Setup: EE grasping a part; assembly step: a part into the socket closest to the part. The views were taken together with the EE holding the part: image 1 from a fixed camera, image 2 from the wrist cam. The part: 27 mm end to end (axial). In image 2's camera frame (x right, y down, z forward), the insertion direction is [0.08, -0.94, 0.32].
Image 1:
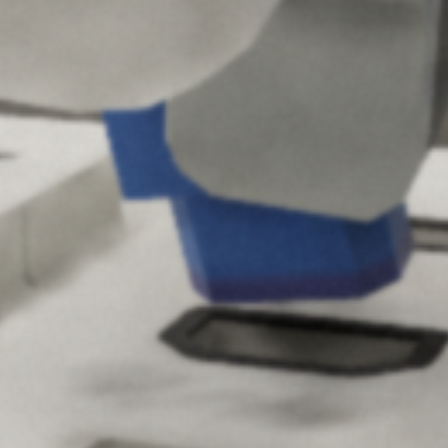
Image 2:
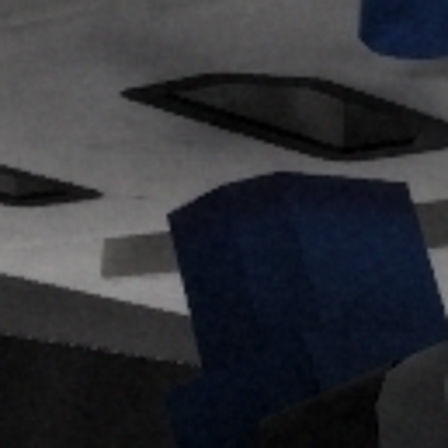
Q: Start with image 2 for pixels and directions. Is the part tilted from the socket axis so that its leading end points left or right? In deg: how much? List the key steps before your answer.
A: Leading end at (300, 198)
10 mm back along its center line: (341, 348)
If it were straight, that would be at (295, 353)
The difference has a component of 45.8 px right
At about 15.89 px/mm, that's 45.8 / 15.89 = 2.9 mm
Its tail end leans asin(2.9 / 10) = 17° that way, so its leading end points left
=> 17 deg left
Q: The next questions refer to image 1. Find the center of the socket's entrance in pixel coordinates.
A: (299, 341)
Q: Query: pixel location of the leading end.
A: (299, 276)
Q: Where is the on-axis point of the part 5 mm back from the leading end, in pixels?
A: (286, 222)
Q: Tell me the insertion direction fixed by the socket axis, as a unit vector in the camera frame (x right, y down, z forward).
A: [0.00, 0.99, 0.15]
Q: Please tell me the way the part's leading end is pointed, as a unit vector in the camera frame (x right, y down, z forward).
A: [0.23, 0.91, 0.34]
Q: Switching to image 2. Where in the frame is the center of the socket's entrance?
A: (307, 117)
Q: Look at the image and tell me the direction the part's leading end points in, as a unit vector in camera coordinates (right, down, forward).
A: [-0.20, -0.89, 0.42]
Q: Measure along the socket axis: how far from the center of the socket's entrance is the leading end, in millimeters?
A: 5.3 mm
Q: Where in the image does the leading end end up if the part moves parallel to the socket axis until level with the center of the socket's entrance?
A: (303, 119)
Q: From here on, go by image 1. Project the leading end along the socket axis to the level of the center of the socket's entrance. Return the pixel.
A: (299, 339)
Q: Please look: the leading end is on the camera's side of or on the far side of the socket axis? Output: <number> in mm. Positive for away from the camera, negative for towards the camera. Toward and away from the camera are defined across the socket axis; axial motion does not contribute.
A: 0.5
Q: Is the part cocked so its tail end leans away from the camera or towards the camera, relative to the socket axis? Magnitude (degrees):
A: 12 deg towards
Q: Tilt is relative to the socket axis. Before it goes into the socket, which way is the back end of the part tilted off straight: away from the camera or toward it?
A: The back end is tilted 12° toward the camera.
